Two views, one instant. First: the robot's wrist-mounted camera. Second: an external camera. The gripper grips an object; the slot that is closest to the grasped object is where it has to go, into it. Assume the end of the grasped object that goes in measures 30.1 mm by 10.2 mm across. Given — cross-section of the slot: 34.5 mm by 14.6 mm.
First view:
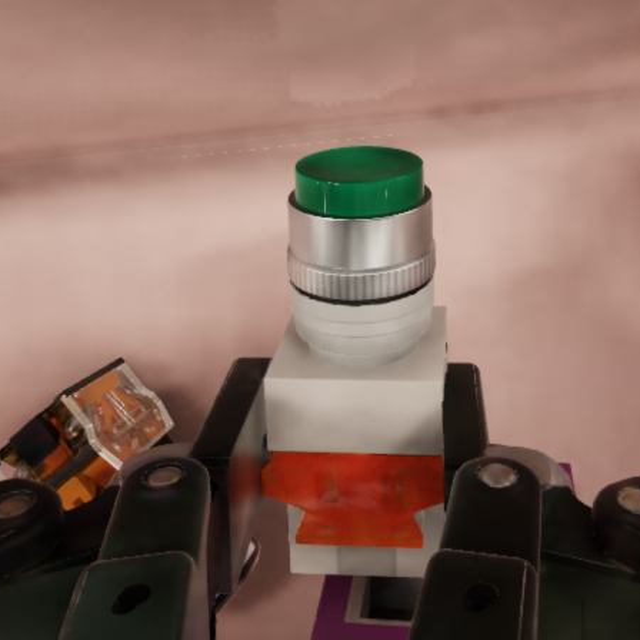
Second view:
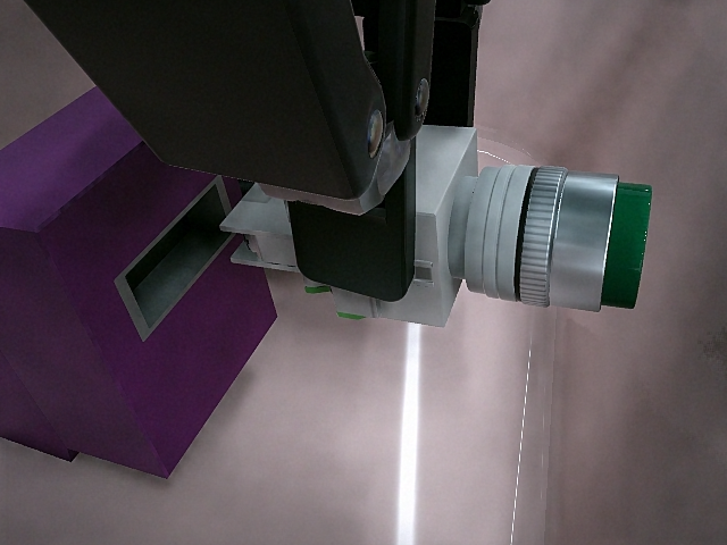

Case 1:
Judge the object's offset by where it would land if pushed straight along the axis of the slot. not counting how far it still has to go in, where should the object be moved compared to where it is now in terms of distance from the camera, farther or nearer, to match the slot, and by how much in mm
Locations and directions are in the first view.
farther, 2.6 mm
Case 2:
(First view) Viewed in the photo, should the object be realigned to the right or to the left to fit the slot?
Right
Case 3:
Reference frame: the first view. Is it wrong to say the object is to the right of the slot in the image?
Yes
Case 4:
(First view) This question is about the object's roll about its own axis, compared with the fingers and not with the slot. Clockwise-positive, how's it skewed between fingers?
+3°
